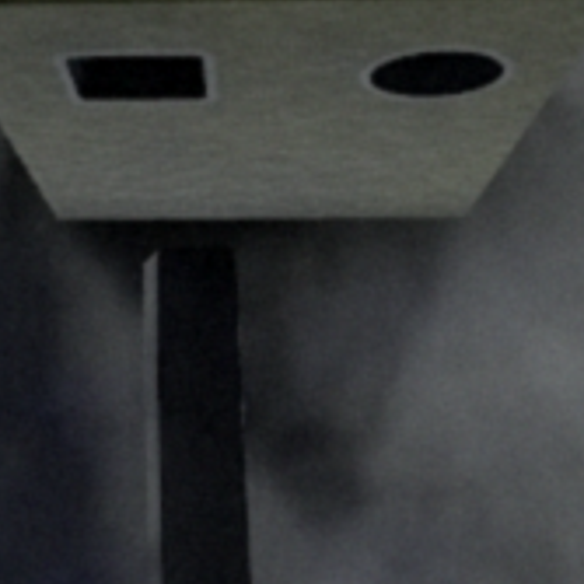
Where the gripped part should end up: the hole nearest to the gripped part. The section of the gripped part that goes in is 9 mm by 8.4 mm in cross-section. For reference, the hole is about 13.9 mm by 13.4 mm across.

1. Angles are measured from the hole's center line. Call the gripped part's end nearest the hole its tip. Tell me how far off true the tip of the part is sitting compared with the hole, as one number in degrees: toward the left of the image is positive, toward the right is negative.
4°
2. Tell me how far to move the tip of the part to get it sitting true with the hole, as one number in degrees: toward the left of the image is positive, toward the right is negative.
-4°
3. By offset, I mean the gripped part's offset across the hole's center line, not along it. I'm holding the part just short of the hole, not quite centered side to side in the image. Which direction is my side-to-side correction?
Leftward.
